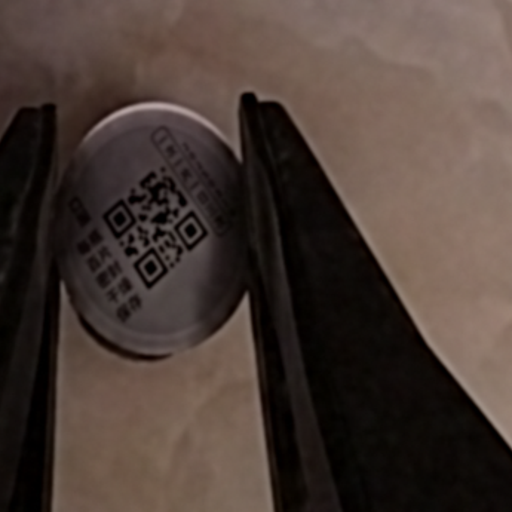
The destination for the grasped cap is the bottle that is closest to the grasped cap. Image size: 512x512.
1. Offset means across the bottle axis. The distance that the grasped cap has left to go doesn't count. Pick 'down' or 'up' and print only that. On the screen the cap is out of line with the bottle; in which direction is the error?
up
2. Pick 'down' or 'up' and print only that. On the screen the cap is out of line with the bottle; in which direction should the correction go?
down
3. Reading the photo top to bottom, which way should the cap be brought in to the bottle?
Toward the bottom
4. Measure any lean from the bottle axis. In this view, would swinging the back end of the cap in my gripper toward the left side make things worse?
No
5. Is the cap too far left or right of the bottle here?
right
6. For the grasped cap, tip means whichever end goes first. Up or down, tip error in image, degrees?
Down 4°
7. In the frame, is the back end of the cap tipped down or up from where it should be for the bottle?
up
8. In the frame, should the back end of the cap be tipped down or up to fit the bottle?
down
